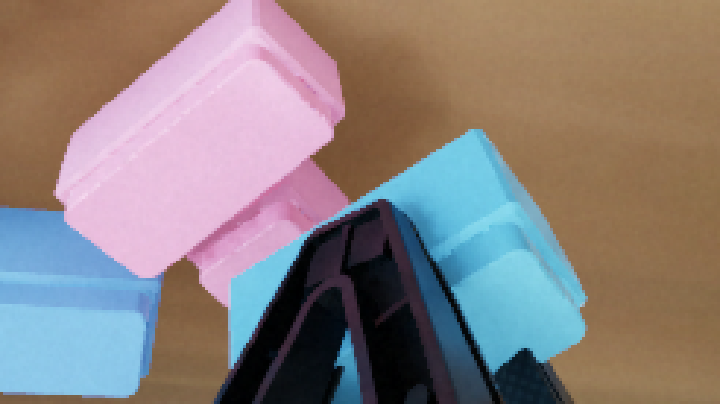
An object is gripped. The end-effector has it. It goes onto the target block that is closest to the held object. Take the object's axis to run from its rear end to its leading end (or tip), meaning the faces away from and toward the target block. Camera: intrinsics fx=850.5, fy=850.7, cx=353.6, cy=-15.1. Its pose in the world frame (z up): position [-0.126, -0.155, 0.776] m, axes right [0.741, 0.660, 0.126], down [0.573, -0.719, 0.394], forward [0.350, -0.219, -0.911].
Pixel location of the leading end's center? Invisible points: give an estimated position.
(389, 249)
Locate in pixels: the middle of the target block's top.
(199, 176)
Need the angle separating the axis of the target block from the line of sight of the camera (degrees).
36
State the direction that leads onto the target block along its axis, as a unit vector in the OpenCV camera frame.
[-0.13, -0.39, 0.91]
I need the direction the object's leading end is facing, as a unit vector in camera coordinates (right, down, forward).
[-0.14, -0.41, 0.90]
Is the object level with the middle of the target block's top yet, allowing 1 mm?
no
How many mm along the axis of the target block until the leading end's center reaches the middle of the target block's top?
9.5 mm
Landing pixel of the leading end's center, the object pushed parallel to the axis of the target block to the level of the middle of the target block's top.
(378, 206)
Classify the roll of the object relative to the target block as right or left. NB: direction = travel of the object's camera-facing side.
right
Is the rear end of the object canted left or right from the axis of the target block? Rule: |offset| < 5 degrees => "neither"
neither
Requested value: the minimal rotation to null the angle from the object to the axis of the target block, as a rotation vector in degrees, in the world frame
[0, -1, 0]
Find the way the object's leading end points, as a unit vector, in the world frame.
[-0.02, 0.00, -1.00]
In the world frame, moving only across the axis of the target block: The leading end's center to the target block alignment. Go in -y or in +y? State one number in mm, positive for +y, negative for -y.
-11.2
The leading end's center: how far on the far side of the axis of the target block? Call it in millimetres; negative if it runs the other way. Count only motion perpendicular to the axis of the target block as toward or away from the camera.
8.9
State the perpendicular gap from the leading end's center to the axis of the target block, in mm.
26.5
